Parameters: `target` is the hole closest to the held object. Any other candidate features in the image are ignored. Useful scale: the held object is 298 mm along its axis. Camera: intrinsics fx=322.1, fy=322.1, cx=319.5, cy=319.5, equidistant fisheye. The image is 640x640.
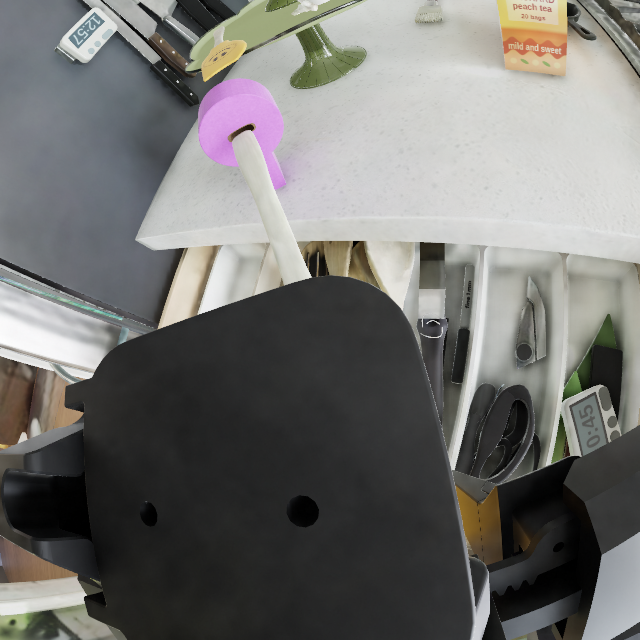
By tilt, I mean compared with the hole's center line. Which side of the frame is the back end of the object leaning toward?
Right
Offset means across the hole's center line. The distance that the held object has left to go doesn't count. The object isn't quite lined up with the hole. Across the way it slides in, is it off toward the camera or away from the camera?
toward
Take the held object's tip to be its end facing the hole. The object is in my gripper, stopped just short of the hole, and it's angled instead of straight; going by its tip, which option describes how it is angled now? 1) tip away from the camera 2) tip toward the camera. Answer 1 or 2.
2
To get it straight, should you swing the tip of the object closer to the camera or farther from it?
farther
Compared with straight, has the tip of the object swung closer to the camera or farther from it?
closer
